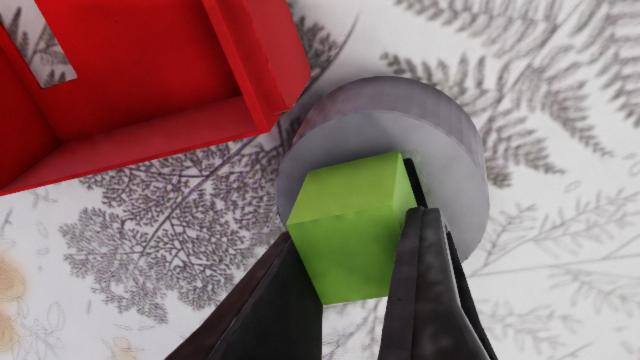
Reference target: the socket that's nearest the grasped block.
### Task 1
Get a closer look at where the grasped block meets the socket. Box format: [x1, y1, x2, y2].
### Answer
[270, 30, 540, 300]
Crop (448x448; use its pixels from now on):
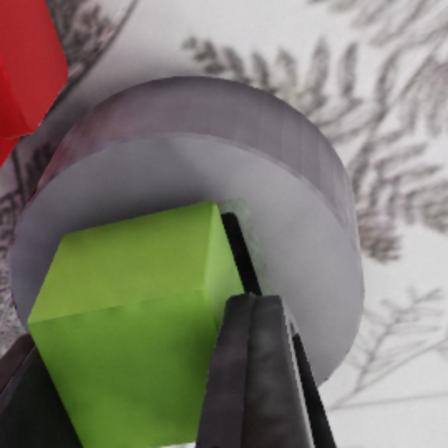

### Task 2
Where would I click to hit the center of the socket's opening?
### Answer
(178, 297)

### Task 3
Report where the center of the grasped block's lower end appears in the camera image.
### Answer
(160, 281)

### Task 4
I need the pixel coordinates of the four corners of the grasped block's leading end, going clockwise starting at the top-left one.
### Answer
(62, 232), (215, 196), (257, 330), (113, 356)

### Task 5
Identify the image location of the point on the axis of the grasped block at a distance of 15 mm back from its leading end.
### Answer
(149, 337)

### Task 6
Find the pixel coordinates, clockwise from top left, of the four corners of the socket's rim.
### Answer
(75, 246), (235, 210), (279, 347), (129, 372)

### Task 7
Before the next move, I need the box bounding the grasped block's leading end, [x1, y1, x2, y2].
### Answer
[62, 196, 257, 356]

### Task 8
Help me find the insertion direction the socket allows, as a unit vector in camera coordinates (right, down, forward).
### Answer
[0.21, -0.52, 0.83]

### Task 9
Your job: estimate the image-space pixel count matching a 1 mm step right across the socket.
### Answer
6.2

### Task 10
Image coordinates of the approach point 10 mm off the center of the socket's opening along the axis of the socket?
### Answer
(170, 334)

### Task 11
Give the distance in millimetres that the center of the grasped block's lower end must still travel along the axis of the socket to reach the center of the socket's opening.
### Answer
0.6 mm

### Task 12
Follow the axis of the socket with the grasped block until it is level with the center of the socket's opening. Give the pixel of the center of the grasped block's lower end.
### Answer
(161, 279)

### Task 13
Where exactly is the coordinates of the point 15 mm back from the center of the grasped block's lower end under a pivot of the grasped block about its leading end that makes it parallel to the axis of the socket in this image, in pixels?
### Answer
(147, 338)

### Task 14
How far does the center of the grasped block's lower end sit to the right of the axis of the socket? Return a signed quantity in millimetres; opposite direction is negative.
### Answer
-3.3

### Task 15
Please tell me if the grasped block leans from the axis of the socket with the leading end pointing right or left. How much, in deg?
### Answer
1.0 deg left

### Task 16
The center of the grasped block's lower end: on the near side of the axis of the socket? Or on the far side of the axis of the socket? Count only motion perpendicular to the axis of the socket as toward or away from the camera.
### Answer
near side

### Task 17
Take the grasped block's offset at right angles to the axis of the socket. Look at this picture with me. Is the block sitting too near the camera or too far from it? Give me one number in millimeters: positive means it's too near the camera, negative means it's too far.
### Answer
+2.7 mm

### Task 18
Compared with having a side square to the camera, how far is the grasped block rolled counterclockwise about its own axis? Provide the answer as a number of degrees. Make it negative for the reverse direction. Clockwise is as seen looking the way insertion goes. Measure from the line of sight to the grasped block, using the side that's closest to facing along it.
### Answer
+27.4

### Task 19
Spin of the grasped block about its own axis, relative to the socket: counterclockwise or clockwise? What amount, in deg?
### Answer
0.7 deg clockwise

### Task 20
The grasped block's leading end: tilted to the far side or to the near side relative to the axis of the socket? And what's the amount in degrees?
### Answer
1.0 deg to the far side

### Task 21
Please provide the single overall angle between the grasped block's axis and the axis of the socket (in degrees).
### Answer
1.5
